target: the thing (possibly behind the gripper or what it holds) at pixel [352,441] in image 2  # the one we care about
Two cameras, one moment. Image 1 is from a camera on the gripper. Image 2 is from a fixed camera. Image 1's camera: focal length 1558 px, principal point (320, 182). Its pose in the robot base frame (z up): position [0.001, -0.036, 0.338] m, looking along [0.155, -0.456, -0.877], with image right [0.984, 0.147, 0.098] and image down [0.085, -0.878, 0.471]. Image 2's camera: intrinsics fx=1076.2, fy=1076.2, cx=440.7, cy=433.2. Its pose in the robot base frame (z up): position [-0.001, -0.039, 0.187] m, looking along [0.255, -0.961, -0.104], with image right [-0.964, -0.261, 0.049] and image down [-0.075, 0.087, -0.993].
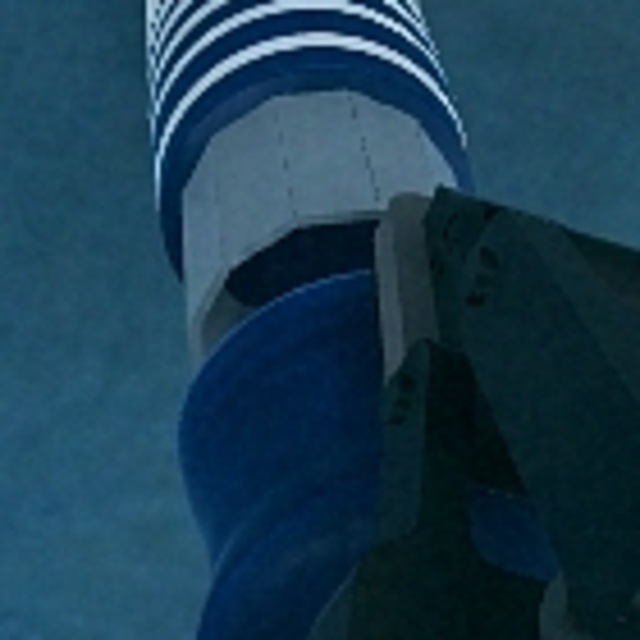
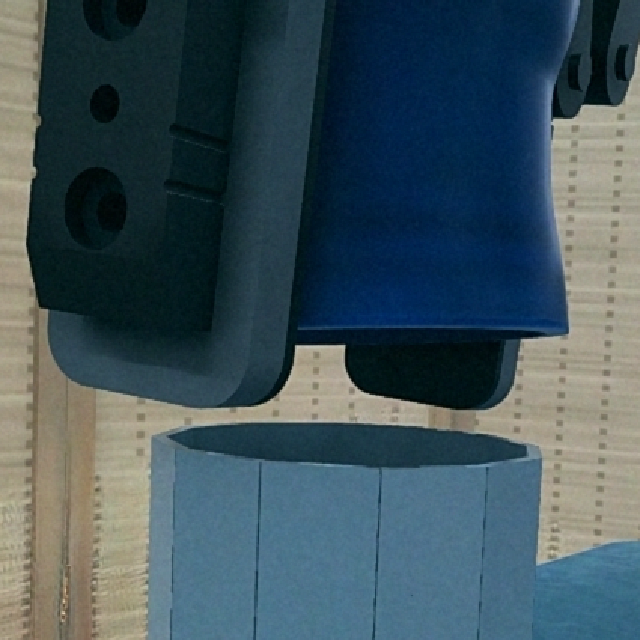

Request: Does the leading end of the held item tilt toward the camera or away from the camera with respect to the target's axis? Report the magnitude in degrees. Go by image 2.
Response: 3° toward

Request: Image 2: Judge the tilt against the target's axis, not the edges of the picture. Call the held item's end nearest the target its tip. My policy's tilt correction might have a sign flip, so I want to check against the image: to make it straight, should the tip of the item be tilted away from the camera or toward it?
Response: The tip should be tilted away from the camera.

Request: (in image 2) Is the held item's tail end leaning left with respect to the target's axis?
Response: yes

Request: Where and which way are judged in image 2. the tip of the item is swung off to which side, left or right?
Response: right

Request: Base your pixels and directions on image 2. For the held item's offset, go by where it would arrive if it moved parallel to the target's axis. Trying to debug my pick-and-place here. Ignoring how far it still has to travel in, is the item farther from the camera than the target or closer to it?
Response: Farther

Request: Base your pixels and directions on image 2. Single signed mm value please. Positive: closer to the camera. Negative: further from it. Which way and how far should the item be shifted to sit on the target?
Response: 5.0
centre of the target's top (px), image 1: (346, 348)
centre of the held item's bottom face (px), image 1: (367, 428)
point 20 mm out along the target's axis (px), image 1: (365, 445)
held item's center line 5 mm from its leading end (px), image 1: (375, 455)
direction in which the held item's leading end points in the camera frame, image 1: [-0.17, -0.51, 0.85]
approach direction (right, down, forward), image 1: [-0.10, -0.47, 0.88]
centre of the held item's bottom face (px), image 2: (351, 338)
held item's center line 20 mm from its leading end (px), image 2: (347, 151)
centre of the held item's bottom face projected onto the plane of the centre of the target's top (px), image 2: (347, 435)
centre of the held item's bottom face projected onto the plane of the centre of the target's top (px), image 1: (356, 378)

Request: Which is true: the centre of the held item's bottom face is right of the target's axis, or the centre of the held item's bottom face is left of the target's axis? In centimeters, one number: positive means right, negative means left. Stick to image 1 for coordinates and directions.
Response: 0.06
